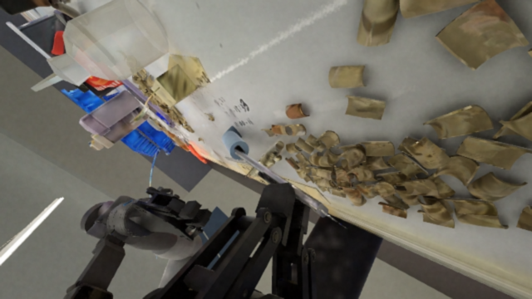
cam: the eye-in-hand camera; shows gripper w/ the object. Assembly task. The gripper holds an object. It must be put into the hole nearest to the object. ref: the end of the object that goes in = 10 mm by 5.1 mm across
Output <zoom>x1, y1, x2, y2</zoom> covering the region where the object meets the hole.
<zoom>190, 90, 290, 190</zoom>
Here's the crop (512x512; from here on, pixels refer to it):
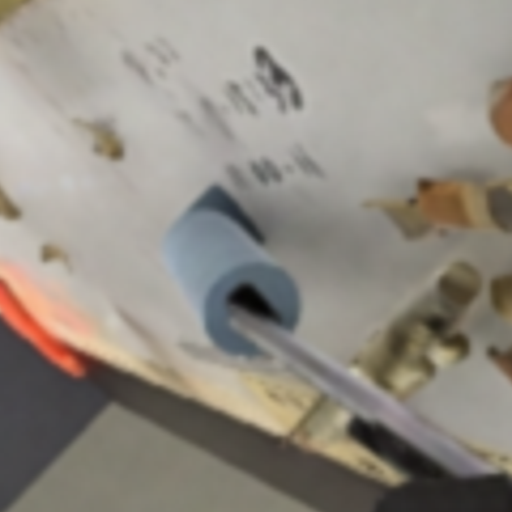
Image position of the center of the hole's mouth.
(253, 311)
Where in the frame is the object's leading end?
(249, 324)
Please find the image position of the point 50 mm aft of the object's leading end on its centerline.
(375, 410)
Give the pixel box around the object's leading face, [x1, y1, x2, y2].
[227, 304, 271, 345]
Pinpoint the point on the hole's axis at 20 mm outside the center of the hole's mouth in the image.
(280, 345)
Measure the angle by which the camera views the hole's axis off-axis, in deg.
23°
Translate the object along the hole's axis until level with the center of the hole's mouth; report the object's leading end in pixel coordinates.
(245, 319)
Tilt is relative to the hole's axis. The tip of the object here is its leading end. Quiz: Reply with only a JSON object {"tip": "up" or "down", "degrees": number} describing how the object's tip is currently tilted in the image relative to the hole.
{"tip": "down", "degrees": 2}
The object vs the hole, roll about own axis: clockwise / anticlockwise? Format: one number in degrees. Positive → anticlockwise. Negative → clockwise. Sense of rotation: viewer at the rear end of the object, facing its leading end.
8
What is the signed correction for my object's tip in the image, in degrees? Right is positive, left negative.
8°
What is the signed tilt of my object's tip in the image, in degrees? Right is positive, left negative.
-8°
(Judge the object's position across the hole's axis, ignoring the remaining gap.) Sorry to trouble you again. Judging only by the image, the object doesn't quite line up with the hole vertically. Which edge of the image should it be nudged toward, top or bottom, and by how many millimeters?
Top, 1.6 mm
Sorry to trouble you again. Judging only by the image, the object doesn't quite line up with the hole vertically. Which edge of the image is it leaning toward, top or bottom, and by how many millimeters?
Bottom, 1.6 mm
